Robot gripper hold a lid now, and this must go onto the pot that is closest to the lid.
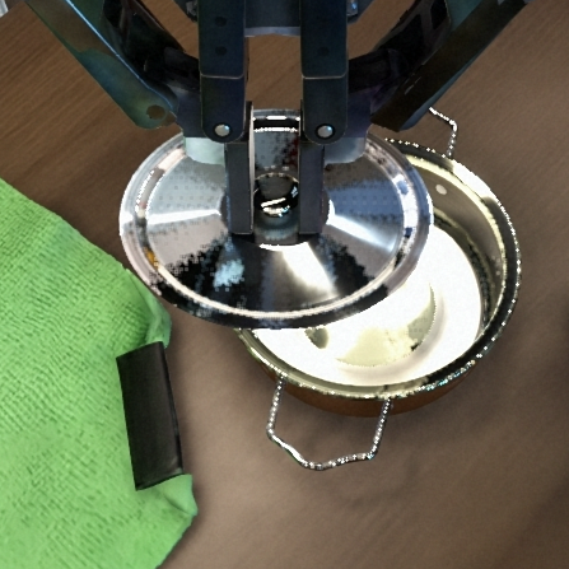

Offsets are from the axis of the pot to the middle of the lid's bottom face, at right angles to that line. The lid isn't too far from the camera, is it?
Yes, it is.
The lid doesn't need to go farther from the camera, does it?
No, it doesn't.
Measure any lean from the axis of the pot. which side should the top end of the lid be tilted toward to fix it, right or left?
left
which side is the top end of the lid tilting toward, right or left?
right
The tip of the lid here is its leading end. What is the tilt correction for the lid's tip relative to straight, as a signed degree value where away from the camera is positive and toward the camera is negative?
+12°
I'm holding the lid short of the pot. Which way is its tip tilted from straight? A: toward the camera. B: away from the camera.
A
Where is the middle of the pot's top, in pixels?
(367,261)
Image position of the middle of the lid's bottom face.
(275,216)
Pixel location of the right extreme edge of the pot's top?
(522,255)
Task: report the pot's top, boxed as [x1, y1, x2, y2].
[217, 137, 522, 398]
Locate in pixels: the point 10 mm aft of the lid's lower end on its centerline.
(275,193)
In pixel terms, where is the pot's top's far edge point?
(360,136)
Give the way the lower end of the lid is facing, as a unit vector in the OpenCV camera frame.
[0.04, 0.62, 0.78]
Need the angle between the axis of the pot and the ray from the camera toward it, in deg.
30 deg
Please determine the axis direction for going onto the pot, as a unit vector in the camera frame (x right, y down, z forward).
[0.10, 0.44, 0.89]
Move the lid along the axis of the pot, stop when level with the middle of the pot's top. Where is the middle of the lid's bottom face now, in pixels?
(278,256)
